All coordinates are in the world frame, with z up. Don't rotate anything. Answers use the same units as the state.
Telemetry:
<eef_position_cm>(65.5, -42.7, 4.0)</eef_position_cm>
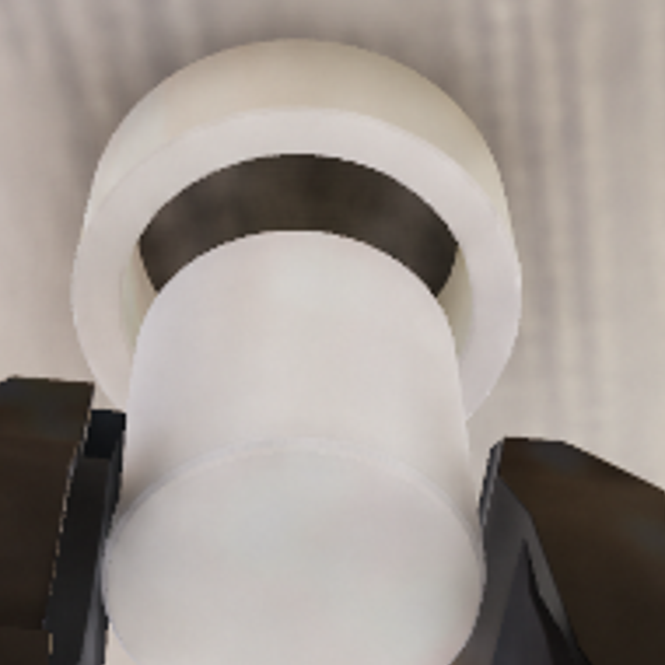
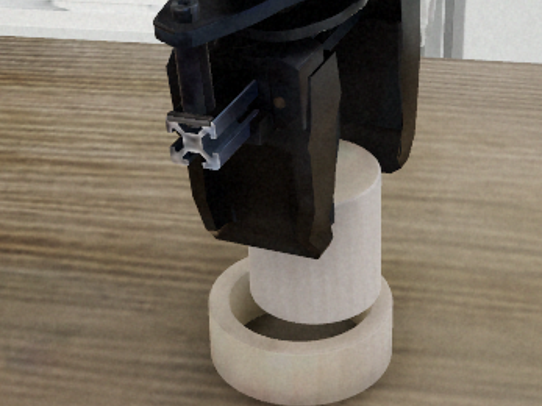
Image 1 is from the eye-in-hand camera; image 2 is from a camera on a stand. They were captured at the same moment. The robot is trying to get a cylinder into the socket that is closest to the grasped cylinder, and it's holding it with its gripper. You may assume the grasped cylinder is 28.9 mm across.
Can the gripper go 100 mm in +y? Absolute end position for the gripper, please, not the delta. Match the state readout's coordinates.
(65.5, -32.7, 4.0)
